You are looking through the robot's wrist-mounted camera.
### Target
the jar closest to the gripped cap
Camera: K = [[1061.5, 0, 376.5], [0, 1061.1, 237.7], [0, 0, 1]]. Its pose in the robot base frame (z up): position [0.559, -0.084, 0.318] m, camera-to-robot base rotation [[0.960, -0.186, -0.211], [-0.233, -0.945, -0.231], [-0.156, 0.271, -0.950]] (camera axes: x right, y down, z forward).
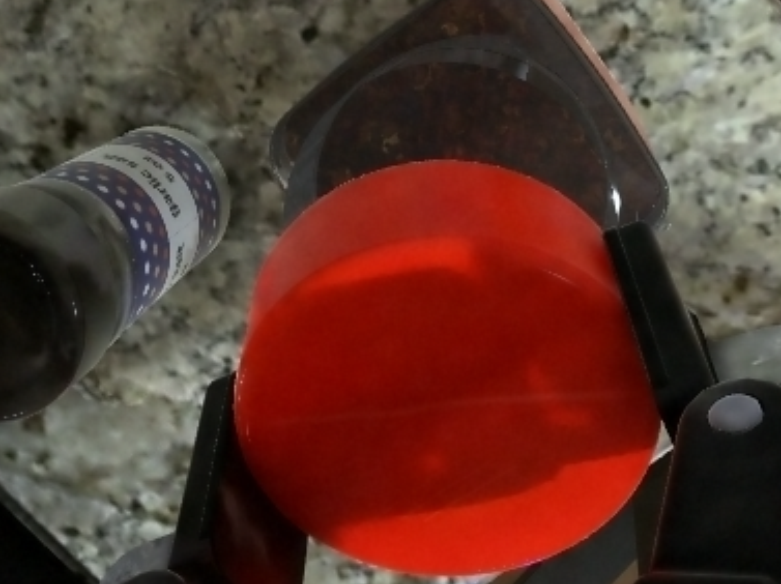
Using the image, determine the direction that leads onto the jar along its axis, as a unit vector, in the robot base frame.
[0.00, 0.00, -1.00]

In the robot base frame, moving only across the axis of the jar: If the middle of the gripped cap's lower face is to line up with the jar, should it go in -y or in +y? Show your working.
Move right ≈ -3.7 mm, along [0.87, -0.49, 0.00]
Move away from the camera ≈ -12.2 mm, along [-0.49, -0.87, 0.00]
y: -3.7 × -0.49 + -12.2 × -0.87 = 12.4 mm
Answer: +y

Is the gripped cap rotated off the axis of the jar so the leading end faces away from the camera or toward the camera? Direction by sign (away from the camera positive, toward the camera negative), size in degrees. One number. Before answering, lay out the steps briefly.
Leading end at (440, 330)
20 mm back along its center line: (443, 417)
If it were straight, that would be at (425, 385)
The difference has a component of 27.3 px away from the camera
At about 7.1 px/mm, that's 27.3 / 7.1 = 3.8 mm
Its back end leans asin(3.8 / 20) = 11° that way, so its leading end points toward the camera
Answer: -11

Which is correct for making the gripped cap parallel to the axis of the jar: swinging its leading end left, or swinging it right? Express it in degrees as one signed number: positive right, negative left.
+10

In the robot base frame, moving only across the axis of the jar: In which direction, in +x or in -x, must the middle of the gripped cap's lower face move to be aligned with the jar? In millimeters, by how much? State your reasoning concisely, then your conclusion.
Move right ≈ -3.7 mm, along [0.87, -0.49, 0.00]
Move away from the camera ≈ -12.2 mm, along [-0.49, -0.87, 0.00]
x: -3.7 × 0.87 + -12.2 × -0.49 = 2.8 mm
Answer: 2.8 mm +x

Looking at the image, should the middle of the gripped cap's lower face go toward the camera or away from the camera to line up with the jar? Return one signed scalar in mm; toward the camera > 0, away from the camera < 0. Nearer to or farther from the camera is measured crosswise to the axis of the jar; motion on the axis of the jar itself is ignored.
+12.2

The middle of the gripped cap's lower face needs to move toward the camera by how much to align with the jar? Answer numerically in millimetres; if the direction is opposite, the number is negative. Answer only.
+12.2

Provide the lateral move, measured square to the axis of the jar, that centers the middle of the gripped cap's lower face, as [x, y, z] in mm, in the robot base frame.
[2.7, 12.4, 0.0]

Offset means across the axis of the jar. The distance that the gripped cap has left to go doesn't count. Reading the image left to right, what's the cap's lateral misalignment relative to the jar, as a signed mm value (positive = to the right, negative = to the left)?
+3.7 mm

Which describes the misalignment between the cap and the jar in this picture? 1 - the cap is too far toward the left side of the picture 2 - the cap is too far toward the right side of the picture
2

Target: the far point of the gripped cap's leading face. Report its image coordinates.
(389, 470)

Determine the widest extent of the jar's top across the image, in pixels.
337

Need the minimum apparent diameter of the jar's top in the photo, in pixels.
321

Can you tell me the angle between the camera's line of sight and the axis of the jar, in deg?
16

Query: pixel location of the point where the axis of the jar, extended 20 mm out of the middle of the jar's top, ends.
(431, 271)

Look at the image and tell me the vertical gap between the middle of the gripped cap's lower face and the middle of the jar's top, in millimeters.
8.3

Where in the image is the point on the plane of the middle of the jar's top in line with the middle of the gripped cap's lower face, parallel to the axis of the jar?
(446, 311)
